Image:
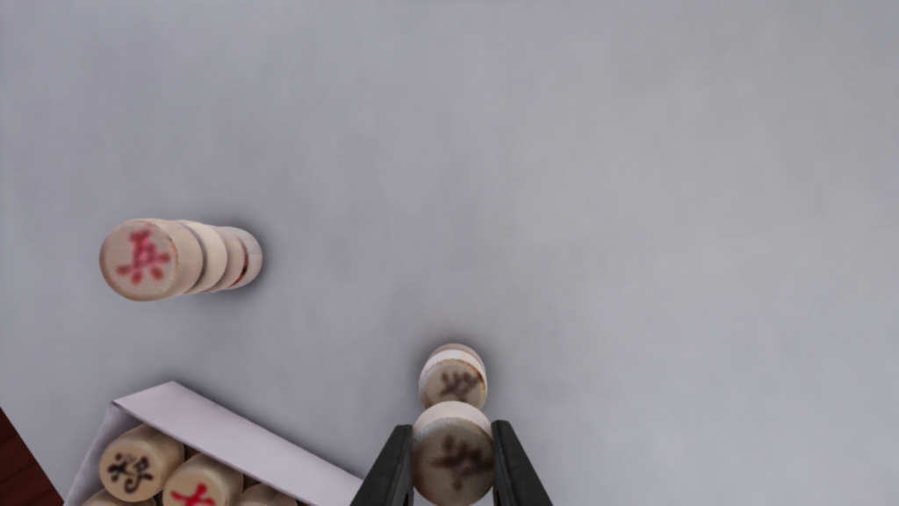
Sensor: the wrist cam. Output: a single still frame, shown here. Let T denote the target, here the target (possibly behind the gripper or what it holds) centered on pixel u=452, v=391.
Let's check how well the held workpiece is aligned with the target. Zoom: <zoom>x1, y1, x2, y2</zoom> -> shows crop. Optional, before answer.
<zoom>360, 306, 560, 506</zoom>
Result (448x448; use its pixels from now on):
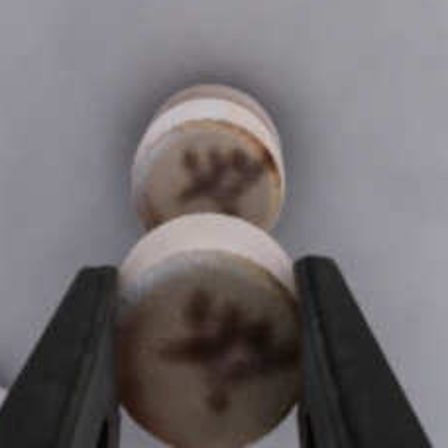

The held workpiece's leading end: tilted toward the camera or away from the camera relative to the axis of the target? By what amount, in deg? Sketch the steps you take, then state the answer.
If it were straight, the held workpiece would be seen about 35° from end-on
It's seen about 32° from end-on
Its back end leans 35 - 32 = 3° toward the camera, so its leading end points away from the camera
Answer: away, 3°

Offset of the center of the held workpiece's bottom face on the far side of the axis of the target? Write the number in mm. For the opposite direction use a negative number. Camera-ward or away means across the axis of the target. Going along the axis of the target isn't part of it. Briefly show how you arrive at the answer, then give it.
Leading end at (207, 303), target at (207, 192)
Gap along the axis ≈ 21.2 mm
Pushed straight on, it lands at (208, 219)
Its miss has a component of 26.2 px away from the camera
Scale that way ≈ 5.78 px/mm
Offset = 26.2 / 5.78 = 4.5 mm
Answer: 4.5
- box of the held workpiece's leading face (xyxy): [113, 208, 302, 399]
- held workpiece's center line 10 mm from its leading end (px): (207, 354)
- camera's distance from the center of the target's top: 12.4 cm
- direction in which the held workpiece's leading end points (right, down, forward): [0.02, 0.01, 1.00]
